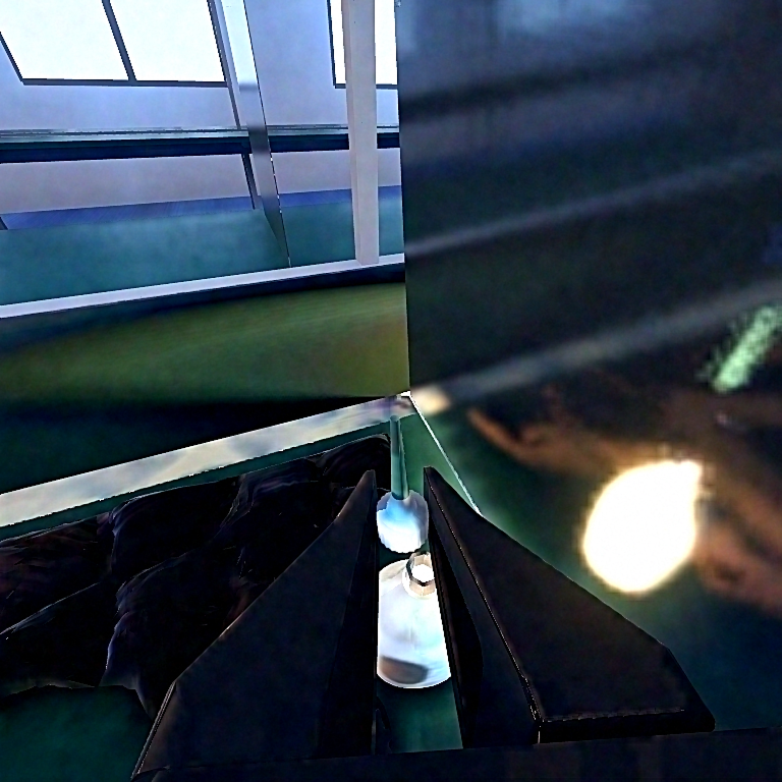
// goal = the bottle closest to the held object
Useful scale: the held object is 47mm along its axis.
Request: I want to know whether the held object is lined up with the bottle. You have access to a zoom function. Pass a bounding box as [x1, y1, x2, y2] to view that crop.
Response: [310, 400, 540, 630]
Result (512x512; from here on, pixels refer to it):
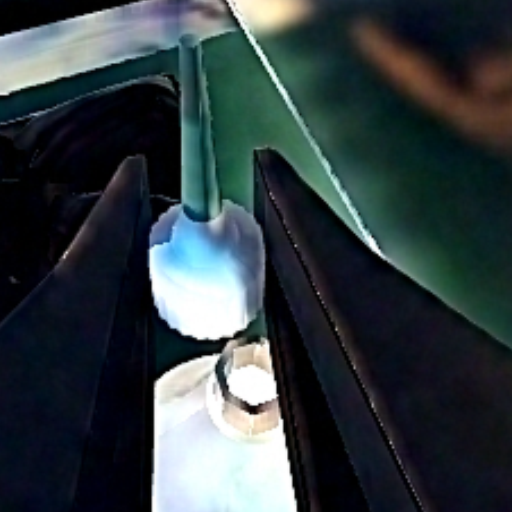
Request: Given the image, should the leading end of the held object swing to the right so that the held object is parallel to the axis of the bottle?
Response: No
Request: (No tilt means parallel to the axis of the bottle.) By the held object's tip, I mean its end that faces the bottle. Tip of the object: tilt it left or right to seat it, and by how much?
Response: Left by 4°
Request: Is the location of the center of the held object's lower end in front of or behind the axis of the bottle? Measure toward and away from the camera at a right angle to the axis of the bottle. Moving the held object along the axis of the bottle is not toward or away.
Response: Behind
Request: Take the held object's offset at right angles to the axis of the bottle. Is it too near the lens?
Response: No
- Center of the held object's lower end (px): (208, 285)
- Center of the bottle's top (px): (254, 373)
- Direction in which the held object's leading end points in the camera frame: [0.06, 0.79, 0.61]
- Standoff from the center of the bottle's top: 20.5 mm
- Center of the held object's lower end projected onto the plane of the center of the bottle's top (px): (205, 354)
